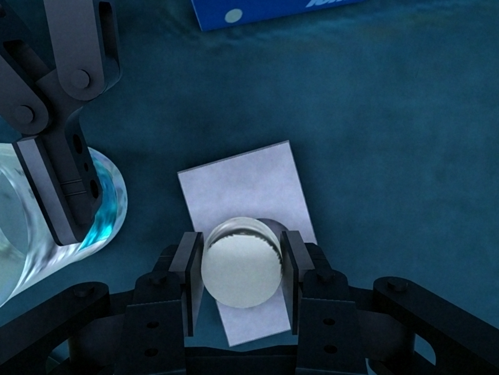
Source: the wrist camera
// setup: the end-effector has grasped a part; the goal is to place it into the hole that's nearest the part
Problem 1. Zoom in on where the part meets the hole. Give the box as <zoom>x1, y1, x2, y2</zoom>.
<zoom>140, 120, 330, 310</zoom>
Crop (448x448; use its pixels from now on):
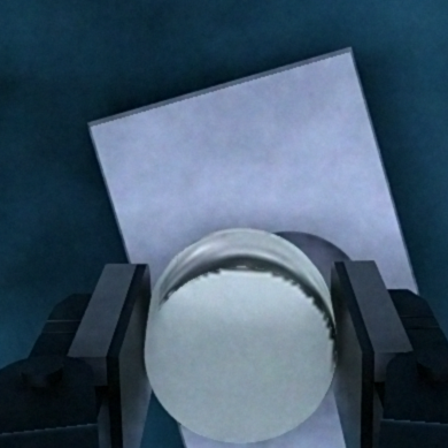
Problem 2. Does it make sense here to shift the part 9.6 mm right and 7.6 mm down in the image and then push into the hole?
No. Tilt the part's back end 9° up in the image, pivoting on its leading end. Then make that move, and push it straight in.
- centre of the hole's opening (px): [289, 311]
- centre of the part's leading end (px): [240, 310]
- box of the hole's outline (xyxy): [208, 231, 369, 391]
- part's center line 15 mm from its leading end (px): [241, 347]
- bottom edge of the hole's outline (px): [288, 391]
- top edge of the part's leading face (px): [240, 227]
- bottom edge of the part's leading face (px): [240, 390]
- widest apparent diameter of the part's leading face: 173 px
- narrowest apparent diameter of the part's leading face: 162 px
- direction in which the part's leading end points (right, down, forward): [-0.02, -0.23, 0.97]
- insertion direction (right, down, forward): [-0.01, -0.08, 1.00]
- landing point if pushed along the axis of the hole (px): [241, 275]
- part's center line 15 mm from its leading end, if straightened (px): [239, 333]
